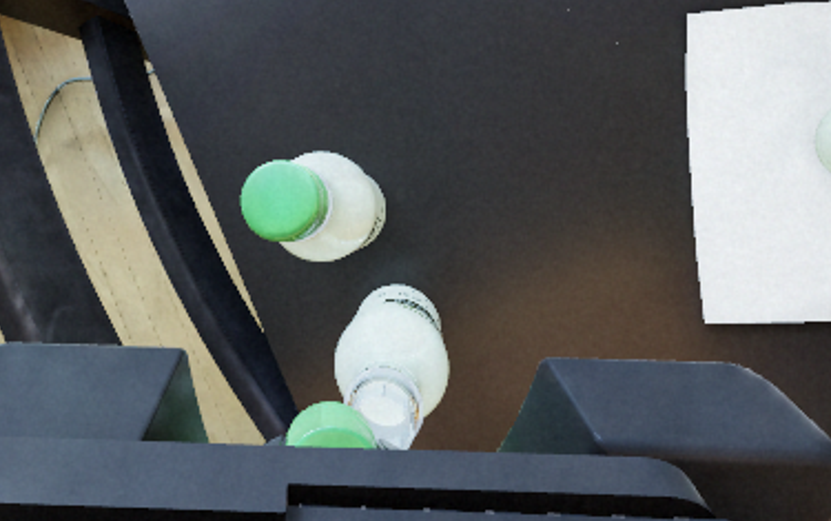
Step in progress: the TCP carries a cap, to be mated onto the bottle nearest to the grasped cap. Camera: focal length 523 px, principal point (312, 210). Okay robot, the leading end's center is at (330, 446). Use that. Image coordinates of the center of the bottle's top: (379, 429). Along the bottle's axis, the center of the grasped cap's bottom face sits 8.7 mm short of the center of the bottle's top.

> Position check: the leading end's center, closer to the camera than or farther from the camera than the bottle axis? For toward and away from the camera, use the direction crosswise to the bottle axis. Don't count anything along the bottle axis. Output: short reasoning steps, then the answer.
Leading end at (330, 446), bottle at (379, 429)
Gap along the axis ≈ 8.7 mm
Pushed straight on, it lands at (335, 434)
Its miss has a component of 19.3 px farther from the camera
Scale that way ≈ 3.32 px/mm
Offset = 19.3 / 3.32 = 5.8 mm
Final answer: Farther

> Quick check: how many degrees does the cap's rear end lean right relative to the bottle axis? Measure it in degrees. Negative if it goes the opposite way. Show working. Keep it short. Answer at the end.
Leading end at (330, 446)
10 mm back along its center line: (331, 463)
If it were straight, that would be at (324, 462)
The difference has a component of 6.7 px right
At about 3.83 px/mm, that's 6.7 / 3.83 = 1.7 mm
Its rear end leans asin(1.7 / 10) = 10° that way, so its leading end points left
Final answer: 10
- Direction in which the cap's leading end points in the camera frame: [0.01, 0.01, 1.00]
